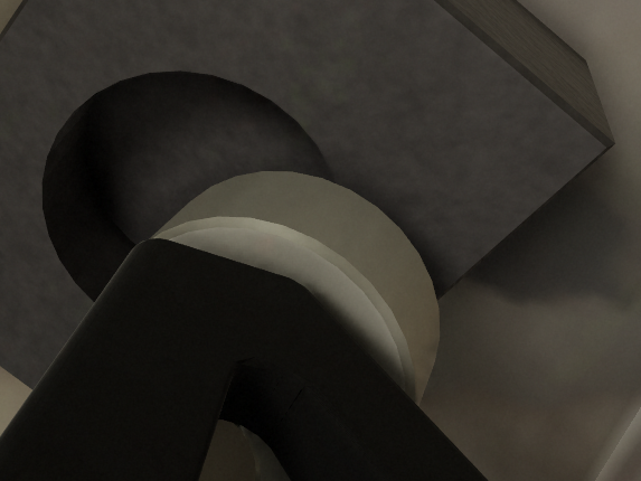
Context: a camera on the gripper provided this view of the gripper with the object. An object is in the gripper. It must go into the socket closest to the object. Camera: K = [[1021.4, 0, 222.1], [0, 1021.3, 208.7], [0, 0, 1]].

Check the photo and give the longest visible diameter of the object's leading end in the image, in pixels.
299
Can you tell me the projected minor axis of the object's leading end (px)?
251
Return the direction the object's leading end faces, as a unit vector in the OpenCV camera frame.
[0.36, -0.36, 0.86]
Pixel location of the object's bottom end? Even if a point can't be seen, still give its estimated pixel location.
(290, 311)
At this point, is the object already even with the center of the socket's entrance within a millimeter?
no
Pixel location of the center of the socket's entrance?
(188, 217)
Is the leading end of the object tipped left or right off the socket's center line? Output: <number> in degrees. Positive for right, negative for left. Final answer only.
+10.3
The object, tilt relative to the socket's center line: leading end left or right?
right
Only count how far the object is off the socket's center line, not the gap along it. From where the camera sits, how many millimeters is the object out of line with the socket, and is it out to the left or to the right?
13.4 mm, to the right
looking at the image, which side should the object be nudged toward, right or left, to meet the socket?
left
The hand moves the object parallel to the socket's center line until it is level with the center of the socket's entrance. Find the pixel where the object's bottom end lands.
(306, 250)
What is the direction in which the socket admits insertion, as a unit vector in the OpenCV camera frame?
[0.20, -0.45, 0.87]
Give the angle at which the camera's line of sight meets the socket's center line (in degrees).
30.4
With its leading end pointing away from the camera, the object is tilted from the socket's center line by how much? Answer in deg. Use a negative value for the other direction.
+1.2
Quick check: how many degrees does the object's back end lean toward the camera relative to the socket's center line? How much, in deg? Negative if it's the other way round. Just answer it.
+1.2
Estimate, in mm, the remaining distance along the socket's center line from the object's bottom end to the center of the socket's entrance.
12.6 mm
